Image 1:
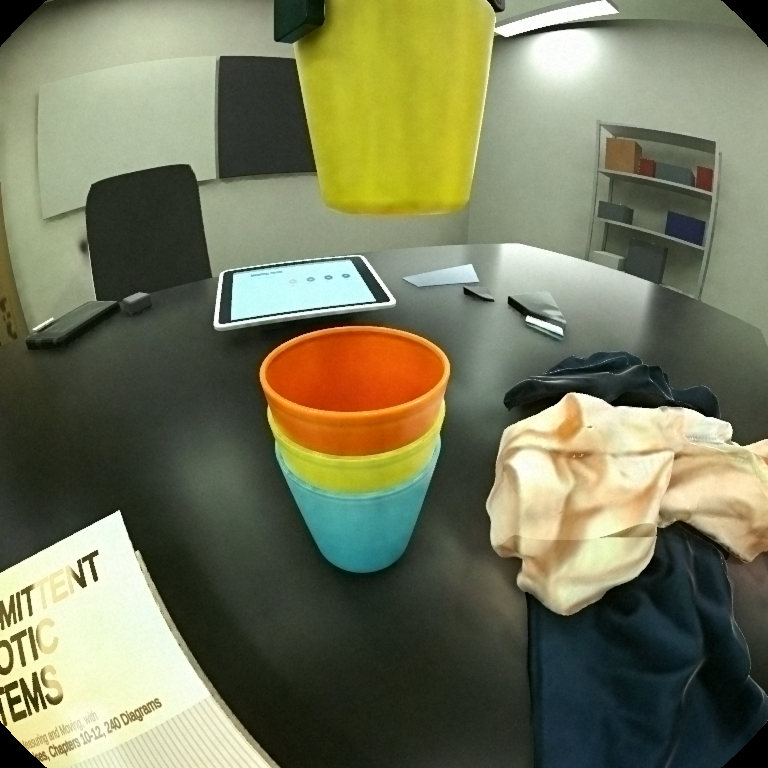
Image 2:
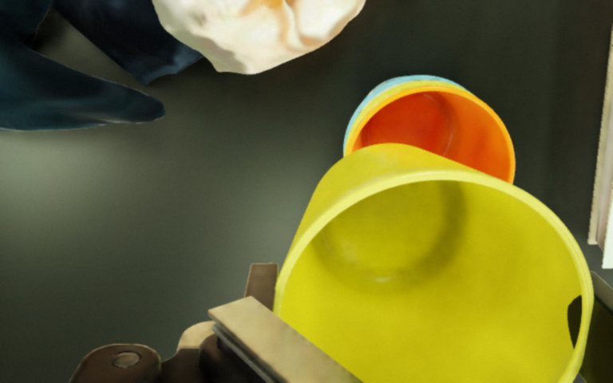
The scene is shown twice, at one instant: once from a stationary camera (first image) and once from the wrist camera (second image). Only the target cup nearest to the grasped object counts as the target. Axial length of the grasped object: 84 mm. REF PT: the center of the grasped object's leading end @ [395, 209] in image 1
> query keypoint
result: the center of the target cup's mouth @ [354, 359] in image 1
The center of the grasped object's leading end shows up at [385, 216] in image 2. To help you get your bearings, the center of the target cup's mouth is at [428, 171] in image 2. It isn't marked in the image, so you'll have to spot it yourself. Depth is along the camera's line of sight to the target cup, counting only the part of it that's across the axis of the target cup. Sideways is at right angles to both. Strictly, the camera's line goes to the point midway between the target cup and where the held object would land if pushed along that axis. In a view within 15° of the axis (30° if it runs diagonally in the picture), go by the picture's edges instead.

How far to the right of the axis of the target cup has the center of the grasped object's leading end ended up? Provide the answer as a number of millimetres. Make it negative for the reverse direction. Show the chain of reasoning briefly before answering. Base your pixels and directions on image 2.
Leading end at [385, 216], target cup at [428, 171]
Gap along the axis ≈ 59.0 mm
Pushed straight in, it lands at [376, 172]
Its miss has a component of 50.0 px to the left
Scale that way ≈ 2.21 px/mm
Offset = 50.0 / 2.21 = 22.6 mm
So: -22.6
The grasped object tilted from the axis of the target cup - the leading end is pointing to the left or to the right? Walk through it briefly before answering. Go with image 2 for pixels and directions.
Leading end at [385, 216]
50 mm back along its center line: [408, 271]
If it were straight, that would be at [397, 274]
The difference has a component of 11.0 px to the right
At about 3.45 px/mm, that's 11.0 / 3.45 = 3.2 mm
Its rear end leans asin(3.2 / 50) = 4° that way, so its leading end points to the left
So: Left
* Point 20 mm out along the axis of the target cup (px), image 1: [353, 313]
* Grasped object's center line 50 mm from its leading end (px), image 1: [394, 90]
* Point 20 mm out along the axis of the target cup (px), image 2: [435, 184]
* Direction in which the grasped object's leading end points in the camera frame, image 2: [-0.01, -0.28, 0.96]
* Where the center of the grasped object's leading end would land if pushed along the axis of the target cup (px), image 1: [393, 342]
